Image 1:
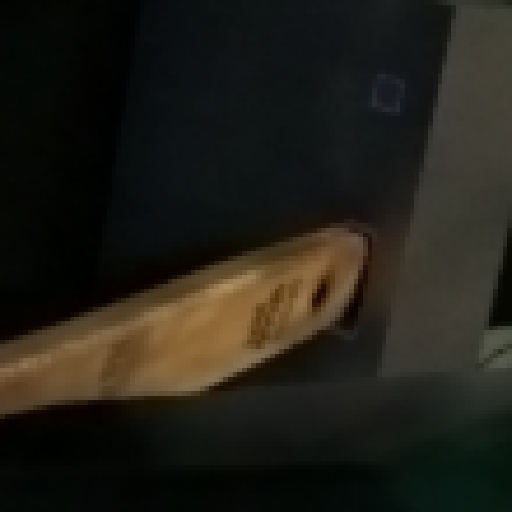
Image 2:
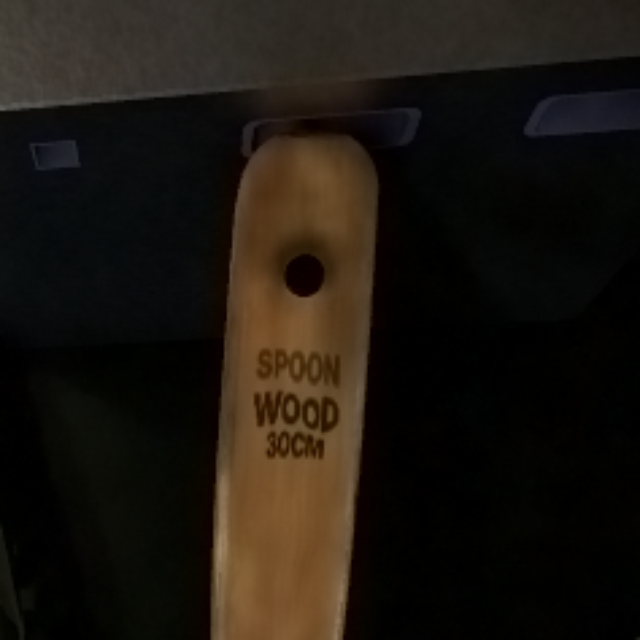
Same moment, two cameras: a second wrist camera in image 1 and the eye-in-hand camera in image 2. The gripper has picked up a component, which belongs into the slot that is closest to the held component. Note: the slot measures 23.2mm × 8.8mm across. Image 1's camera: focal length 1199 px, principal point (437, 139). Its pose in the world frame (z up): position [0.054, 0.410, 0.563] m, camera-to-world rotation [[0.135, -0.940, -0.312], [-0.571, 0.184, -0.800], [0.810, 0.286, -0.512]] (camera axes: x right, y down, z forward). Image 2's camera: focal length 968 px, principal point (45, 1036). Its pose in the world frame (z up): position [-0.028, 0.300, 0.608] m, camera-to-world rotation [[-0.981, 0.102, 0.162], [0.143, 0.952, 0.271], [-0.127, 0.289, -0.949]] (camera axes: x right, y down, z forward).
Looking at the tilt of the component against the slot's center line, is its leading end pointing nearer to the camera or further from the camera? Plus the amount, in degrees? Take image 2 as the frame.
Further, 12°
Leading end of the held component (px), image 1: (348, 268)
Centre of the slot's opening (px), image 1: (349, 280)
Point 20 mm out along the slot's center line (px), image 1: (290, 293)
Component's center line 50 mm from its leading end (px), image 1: (229, 319)
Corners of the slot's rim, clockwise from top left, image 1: (343, 224), (375, 236), (354, 335), (324, 321)
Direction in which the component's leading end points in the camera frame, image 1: [0.36, -0.09, 0.93]
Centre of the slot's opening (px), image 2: (328, 133)
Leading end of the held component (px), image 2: (309, 144)
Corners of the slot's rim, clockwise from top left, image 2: (254, 122), (412, 109), (400, 144), (250, 156)
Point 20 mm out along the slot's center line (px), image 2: (317, 286)
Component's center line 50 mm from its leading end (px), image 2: (287, 480)
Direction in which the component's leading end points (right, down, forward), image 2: [0.05, -0.99, -0.09]
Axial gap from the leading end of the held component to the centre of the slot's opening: 1 mm
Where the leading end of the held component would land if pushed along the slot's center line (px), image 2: (309, 135)
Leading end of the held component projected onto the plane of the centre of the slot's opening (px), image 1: (351, 267)
